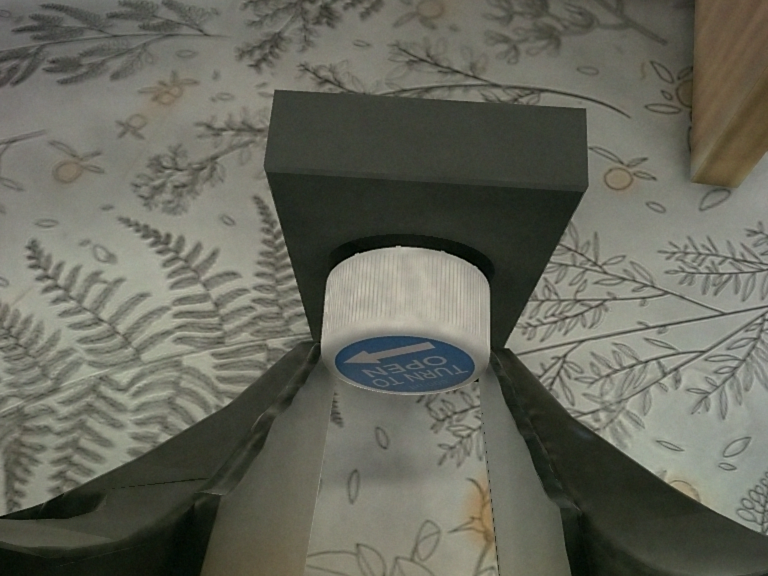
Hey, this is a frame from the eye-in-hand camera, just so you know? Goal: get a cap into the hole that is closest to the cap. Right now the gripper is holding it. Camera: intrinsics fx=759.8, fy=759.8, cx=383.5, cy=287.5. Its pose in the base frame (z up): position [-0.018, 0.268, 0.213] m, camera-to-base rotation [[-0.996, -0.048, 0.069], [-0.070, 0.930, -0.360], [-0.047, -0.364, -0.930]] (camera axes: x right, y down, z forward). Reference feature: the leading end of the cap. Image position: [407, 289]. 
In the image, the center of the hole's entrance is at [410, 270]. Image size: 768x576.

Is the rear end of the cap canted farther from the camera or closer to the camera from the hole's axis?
Closer

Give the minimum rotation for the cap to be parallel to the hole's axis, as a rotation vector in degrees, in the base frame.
[-8, 0, -1]

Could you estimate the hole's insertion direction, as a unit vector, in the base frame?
[0.00, -1.00, 0.00]

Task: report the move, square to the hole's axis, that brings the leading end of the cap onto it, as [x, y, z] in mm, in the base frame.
[-0.3, 0.0, -0.3]

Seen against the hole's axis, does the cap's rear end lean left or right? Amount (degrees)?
Right, 1°
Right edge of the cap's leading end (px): [488, 292]
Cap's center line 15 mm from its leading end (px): [404, 363]
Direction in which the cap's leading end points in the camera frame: [0.05, -0.87, 0.49]
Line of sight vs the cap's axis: 61°
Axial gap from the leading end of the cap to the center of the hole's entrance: 4.0 mm
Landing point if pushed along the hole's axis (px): [408, 269]
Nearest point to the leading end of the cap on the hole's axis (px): [409, 290]
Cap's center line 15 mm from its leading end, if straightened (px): [402, 367]
